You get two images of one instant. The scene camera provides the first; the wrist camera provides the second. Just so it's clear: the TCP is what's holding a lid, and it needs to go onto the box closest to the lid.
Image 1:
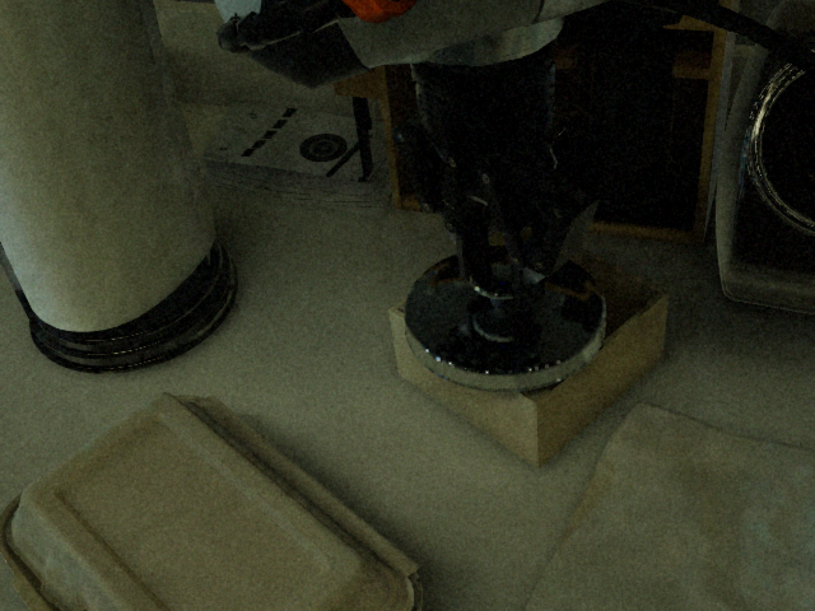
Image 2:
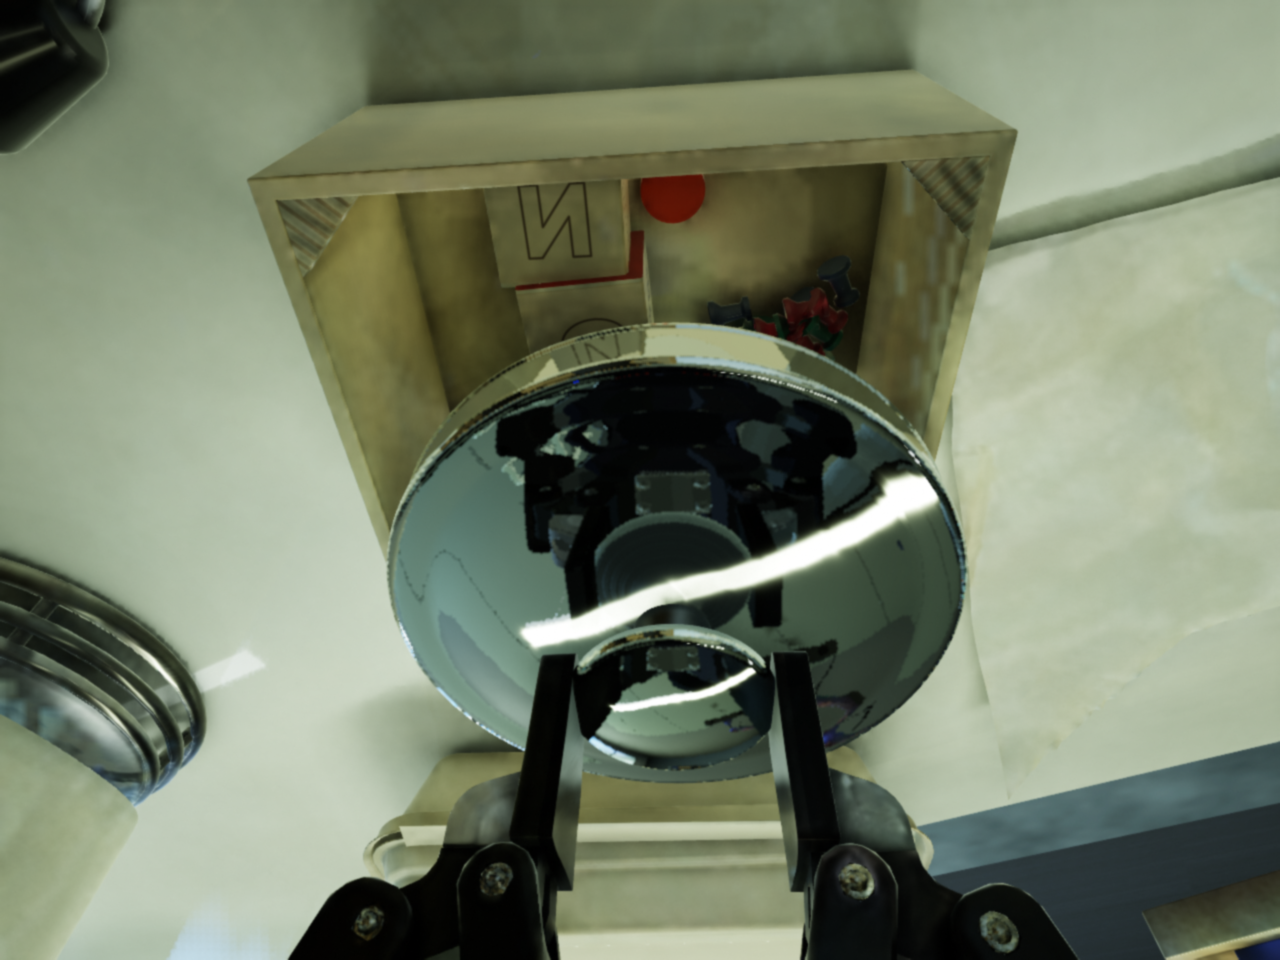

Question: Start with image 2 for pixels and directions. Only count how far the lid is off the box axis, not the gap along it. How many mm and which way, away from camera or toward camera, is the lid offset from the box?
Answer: 28.5 mm away from the camera.
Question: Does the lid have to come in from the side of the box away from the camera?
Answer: Yes
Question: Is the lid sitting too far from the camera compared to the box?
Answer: Yes
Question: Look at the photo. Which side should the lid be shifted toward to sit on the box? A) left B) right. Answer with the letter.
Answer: A
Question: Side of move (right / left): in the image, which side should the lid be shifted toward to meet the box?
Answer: Left
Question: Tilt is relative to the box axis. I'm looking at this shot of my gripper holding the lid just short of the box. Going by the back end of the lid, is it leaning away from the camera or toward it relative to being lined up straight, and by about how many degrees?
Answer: Toward the camera, 3°
